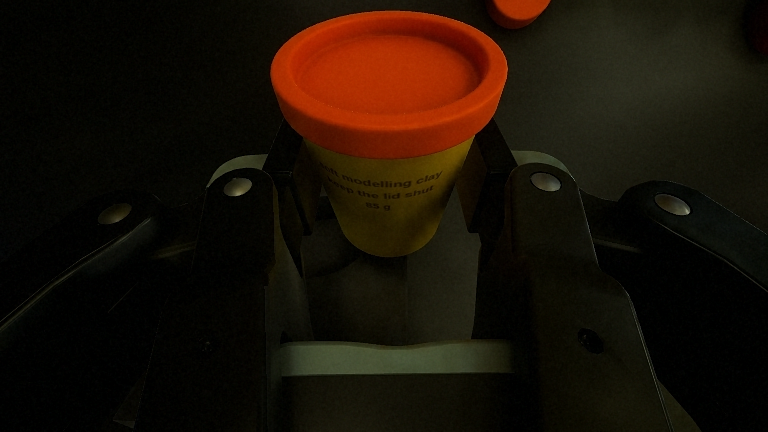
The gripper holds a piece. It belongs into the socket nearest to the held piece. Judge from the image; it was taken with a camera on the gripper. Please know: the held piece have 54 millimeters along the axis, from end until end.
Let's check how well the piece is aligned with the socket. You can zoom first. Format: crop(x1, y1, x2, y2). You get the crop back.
crop(230, 0, 620, 390)
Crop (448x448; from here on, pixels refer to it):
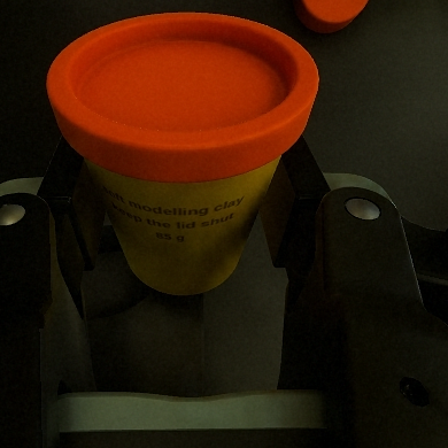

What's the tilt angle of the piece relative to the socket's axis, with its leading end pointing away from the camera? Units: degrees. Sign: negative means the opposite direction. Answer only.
+10.9

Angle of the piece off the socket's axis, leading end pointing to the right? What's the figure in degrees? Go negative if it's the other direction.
+1.5
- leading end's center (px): (182, 243)
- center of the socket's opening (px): (101, 265)
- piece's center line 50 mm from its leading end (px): (181, 85)
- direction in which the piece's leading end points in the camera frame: [0.02, 0.60, 0.80]
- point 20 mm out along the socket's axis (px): (89, 217)
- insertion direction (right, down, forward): [0.03, 0.74, 0.67]
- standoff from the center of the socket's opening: 9 mm
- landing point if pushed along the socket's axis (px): (183, 262)
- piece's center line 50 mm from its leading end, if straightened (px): (179, 67)
